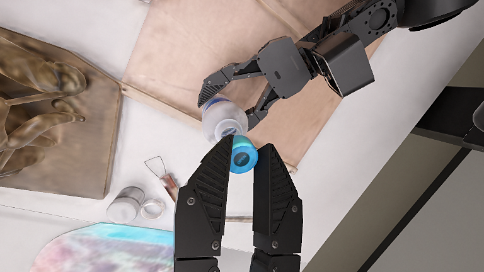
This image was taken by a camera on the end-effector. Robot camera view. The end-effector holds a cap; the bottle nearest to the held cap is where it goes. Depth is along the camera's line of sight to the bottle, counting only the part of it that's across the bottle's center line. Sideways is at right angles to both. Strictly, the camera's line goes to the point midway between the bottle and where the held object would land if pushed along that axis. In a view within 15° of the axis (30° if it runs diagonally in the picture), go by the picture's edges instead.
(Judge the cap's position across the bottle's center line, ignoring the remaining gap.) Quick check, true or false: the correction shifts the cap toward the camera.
True

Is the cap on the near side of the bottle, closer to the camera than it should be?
No
